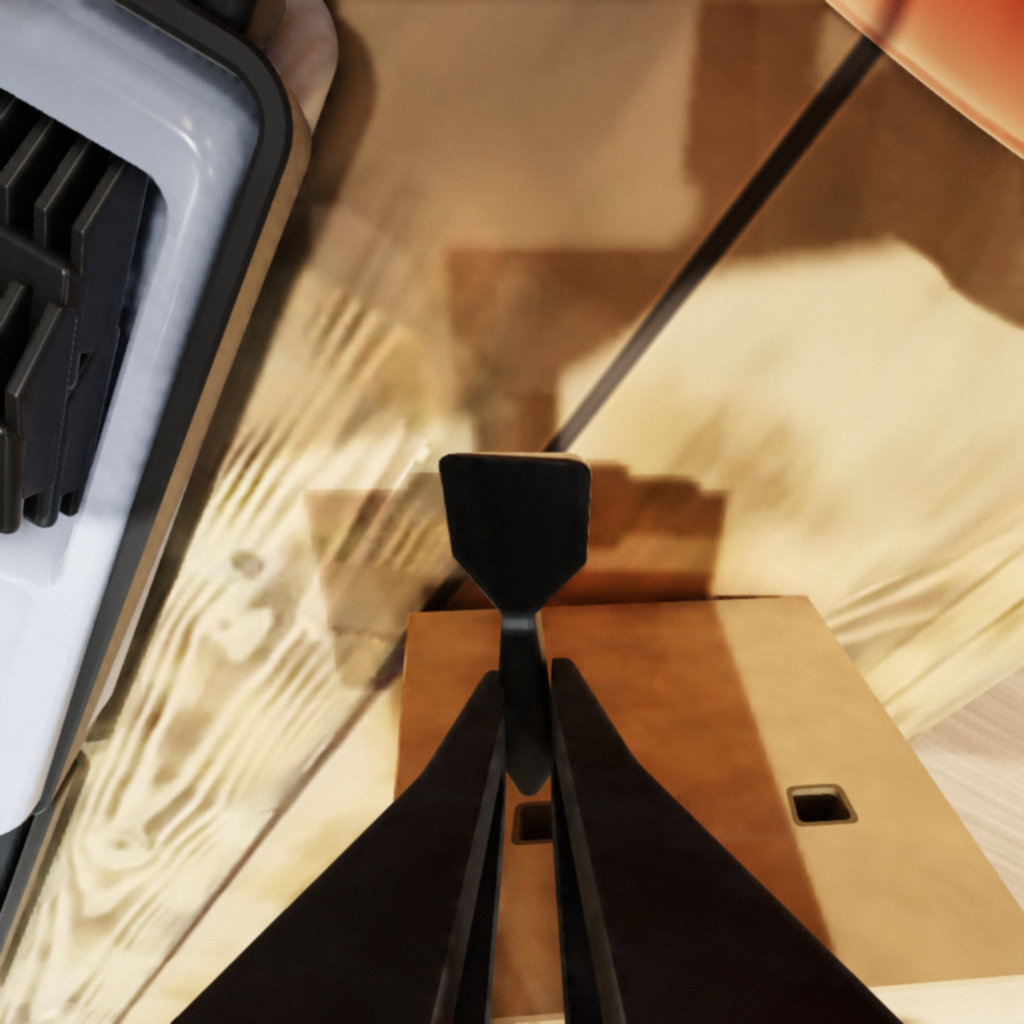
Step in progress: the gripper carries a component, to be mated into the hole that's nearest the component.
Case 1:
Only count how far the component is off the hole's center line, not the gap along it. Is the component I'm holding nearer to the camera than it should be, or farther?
It's nearer than it should be.

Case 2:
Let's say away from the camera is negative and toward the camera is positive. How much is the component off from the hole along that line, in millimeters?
+4.3 mm

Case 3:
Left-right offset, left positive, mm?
2.6 mm

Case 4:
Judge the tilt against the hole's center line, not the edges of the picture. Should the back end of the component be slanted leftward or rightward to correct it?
It should be slanted rightward.

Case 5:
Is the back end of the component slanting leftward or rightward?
It slants leftward.

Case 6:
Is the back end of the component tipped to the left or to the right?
left
